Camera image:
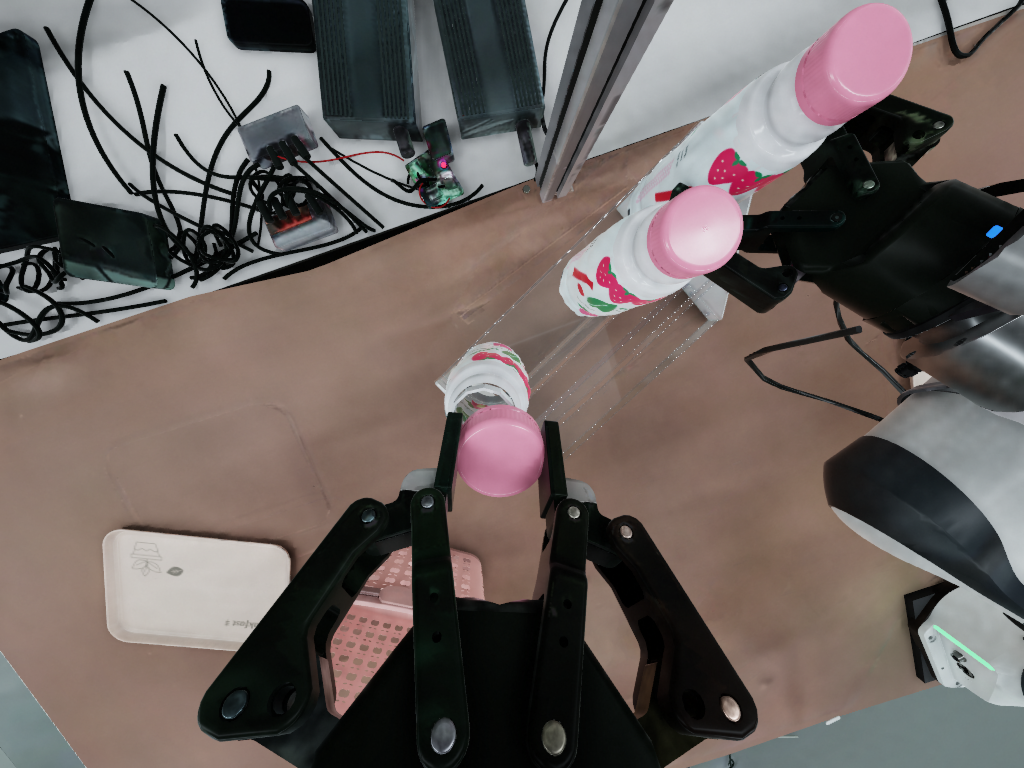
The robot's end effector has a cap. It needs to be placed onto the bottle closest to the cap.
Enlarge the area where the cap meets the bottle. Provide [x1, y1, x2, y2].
[400, 320, 600, 520]
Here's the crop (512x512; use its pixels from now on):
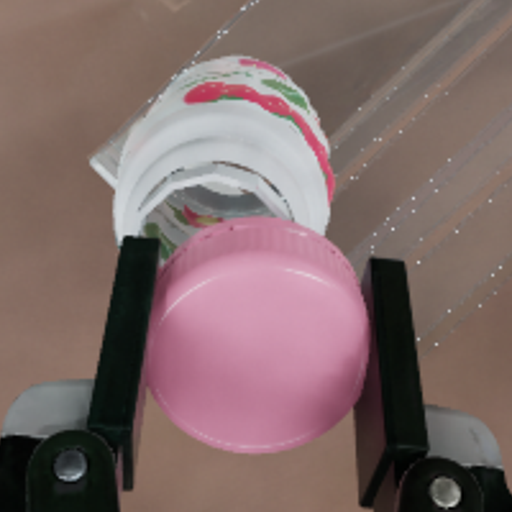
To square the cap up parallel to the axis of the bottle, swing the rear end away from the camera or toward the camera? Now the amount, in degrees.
9.9 degrees toward
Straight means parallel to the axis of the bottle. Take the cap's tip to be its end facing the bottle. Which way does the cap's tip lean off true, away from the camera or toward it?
Toward
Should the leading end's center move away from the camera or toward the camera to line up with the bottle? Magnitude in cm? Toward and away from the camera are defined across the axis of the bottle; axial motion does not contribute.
0.70 cm toward
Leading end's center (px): (256, 315)
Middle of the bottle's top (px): (212, 259)
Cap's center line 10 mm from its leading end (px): (257, 343)
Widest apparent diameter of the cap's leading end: 214 px
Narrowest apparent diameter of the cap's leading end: 188 px
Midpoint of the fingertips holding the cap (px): (260, 273)
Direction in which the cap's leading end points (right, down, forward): [-0.05, -0.33, 0.94]
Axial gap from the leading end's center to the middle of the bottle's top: 1.09 cm
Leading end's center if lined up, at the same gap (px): (209, 275)
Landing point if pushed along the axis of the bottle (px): (256, 296)
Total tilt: 10.0 degrees
